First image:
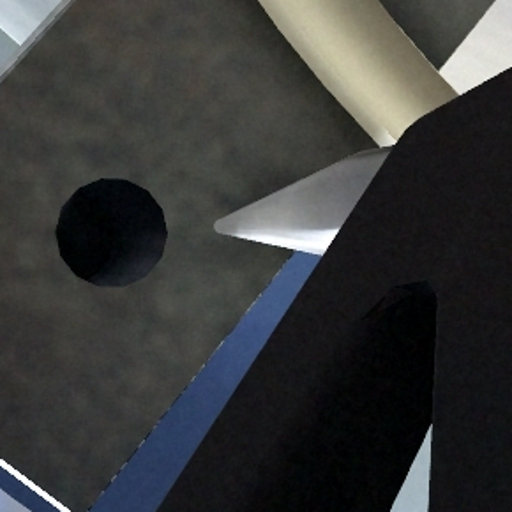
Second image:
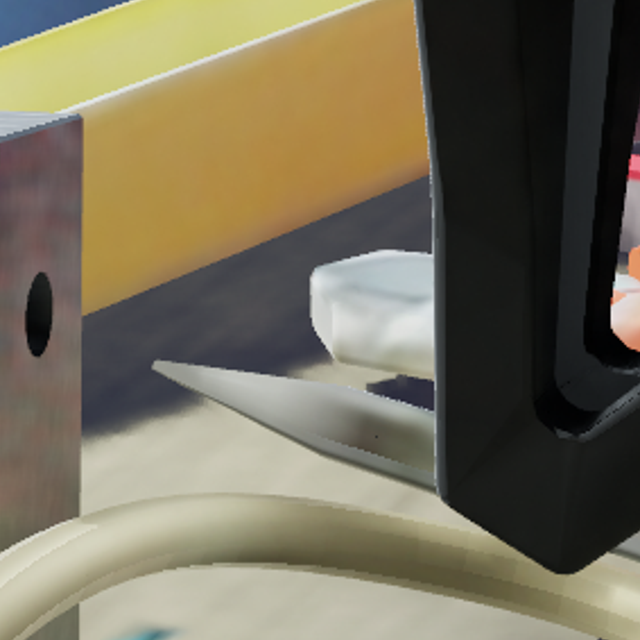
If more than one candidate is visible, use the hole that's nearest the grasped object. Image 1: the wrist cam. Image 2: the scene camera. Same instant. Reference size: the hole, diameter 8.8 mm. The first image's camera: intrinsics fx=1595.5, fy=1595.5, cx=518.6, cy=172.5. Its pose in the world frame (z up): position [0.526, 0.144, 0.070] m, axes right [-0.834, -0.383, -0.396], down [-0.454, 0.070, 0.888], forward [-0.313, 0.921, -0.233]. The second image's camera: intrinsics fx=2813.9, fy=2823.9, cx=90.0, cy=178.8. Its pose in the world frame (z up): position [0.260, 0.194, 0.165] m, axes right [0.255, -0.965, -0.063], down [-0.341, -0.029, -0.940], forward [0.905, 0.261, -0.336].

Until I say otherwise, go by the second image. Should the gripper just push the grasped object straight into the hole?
Not yet. Tilt the grasped object's rear end 12.5° toward the top of the picture and 7.4° away from the viewer, pivoting on its leading end. Move the grasped object 4 mm toward the top of the picture and 3 mm away from the viewer. Then slide it straight in.
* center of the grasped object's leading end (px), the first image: (220, 226)
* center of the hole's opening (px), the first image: (112, 232)
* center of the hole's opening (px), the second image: (39, 314)
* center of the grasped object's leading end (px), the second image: (154, 365)
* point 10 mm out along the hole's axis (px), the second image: (134, 320)
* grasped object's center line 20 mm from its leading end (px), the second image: (339, 423)
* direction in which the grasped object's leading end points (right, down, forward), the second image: [-0.87, -0.25, 0.42]
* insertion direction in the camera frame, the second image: [-0.95, -0.04, 0.30]
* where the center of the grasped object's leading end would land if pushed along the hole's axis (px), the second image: (26, 356)
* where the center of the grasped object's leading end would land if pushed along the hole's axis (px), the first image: (179, 229)
